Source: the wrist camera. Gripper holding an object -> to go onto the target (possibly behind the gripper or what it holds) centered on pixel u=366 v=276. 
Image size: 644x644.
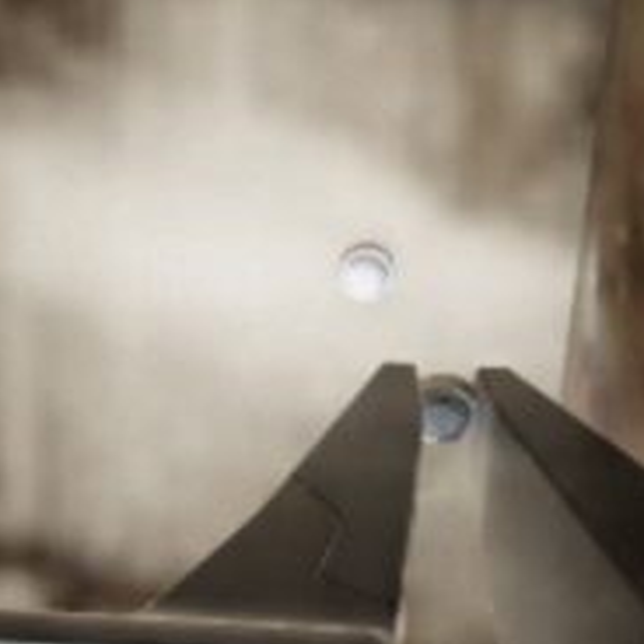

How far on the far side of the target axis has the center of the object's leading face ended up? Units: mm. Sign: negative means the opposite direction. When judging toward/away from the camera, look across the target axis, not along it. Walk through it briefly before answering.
Leading end at [441, 401], target at [366, 276]
Gap along the axis ≈ 28.4 mm
Pushed straight on, it lands at [420, 304]
Its miss has a component of 35.8 px farther from the camera
Scale that way ≈ 5.98 px/mm
Offset = 35.8 / 5.98 = 6.0 mm
So: 6.0
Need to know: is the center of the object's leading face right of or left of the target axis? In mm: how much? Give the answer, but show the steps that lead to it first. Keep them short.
Leading end at [441, 401], target at [366, 276]
Gap along the axis ≈ 28.4 mm
Pushed straight on, it lands at [420, 304]
Its miss has a component of 49.7 px right
Scale that way ≈ 6.53 px/mm
Offset = 49.7 / 6.53 = 7.6 mm
So: Right, 7.6 mm
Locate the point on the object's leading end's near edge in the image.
[437, 371]
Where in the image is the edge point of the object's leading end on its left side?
[405, 404]
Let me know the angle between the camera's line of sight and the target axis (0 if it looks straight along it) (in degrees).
23 degrees
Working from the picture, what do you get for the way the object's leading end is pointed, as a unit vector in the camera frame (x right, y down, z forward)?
[0.04, -0.42, 0.91]
